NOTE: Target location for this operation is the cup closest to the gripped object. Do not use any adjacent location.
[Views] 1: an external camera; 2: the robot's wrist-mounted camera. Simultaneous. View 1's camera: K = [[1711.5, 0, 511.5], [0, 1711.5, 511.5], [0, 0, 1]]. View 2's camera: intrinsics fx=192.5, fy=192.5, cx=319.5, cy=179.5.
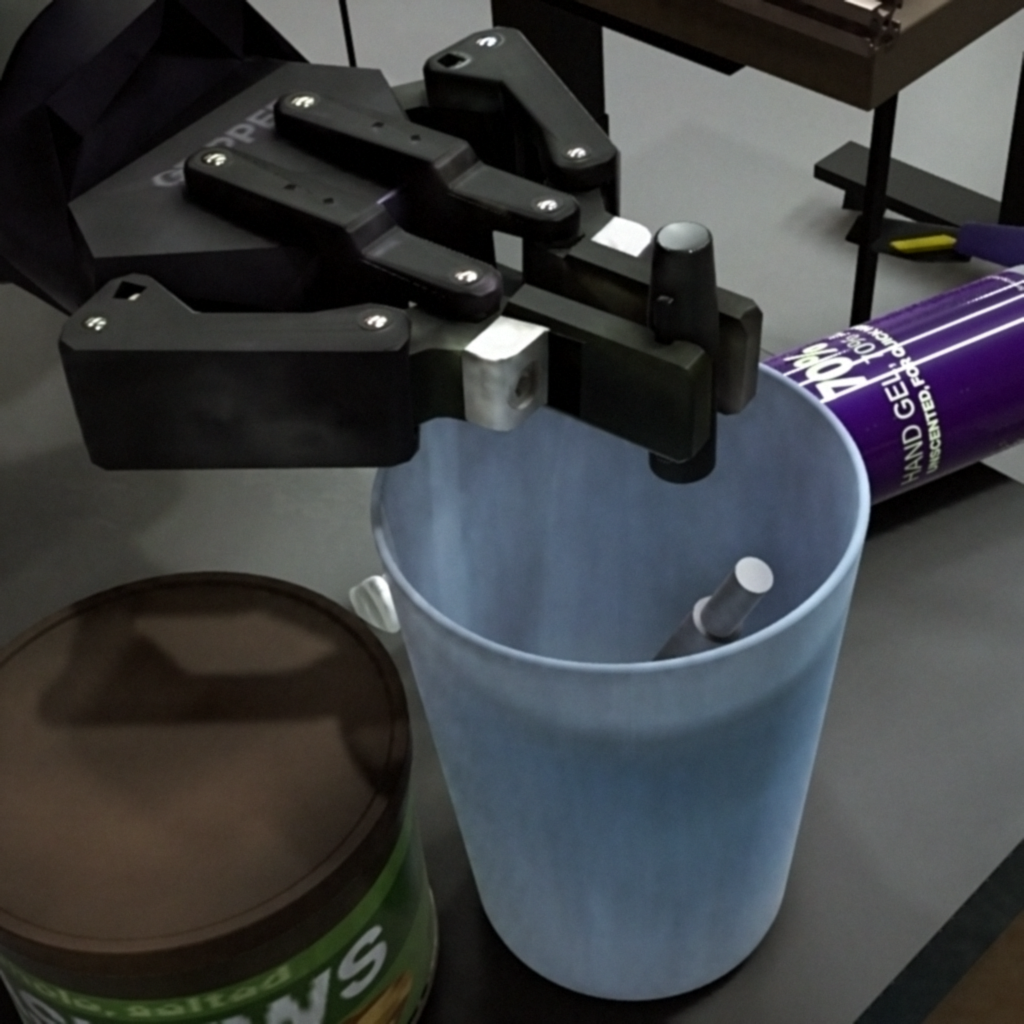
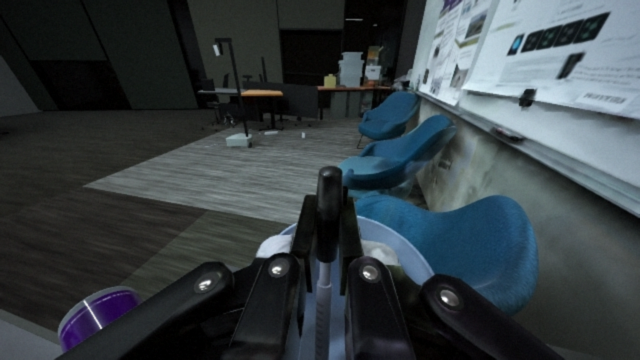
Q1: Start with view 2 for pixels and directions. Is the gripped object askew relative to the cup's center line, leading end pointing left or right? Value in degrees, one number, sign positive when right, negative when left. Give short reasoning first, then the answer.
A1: Leading end at (326, 253)
30 mm back along its center line: (328, 208)
If it were straight, that would be at (327, 209)
The difference has a component of 1.1 px right
At about 2.18 px/mm, that's 1.1 / 2.18 = 0.5 mm
Its back end leans asin(0.5 / 30) = 1° that way, so its leading end points left
So: -1
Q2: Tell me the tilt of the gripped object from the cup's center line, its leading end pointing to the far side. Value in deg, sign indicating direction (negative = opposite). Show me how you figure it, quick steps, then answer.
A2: If it were straight, the gripped object would be seen about 39° from end-on
It's seen about 40° from end-on
Its back end leans 40 - 39 = 1° to the far side, so its leading end points to the near side
So: -1
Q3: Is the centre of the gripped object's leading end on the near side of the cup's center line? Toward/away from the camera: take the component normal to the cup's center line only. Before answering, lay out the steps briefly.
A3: View 2: leading end at (326, 253), cup at (343, 271)
View 1: leading end at (682, 462), cup at (617, 485)
Let g be the gap along the axis, d the offset away from view 2's camera, and s the offset to the right in view 2
s ≈ -9.4 mm
In view 2 it looks 7.4 mm out along the axis: 0.58 g + 0.81 d + 0.06 s = 7.4
In view 1 it looks 3.7 mm out along the axis: 0.74 g - 0.4 d - 0.54 s = 3.7
Solving: g = 2.5 mm, d = 8.0 mm
So: No
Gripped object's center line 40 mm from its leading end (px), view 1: (683, 284)
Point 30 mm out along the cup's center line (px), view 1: (613, 354)
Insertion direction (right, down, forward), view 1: [0.07, 0.73, 0.68]
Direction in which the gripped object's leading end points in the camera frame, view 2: [-0.02, 0.87, 0.49]
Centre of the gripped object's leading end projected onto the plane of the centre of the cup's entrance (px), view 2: (326, 256)
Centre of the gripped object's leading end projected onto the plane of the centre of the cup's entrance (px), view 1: (682, 472)
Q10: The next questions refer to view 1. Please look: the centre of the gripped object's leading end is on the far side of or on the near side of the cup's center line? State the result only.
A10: Far side
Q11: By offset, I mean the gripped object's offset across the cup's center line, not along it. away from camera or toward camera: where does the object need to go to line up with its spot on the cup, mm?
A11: toward camera, 3.2 mm
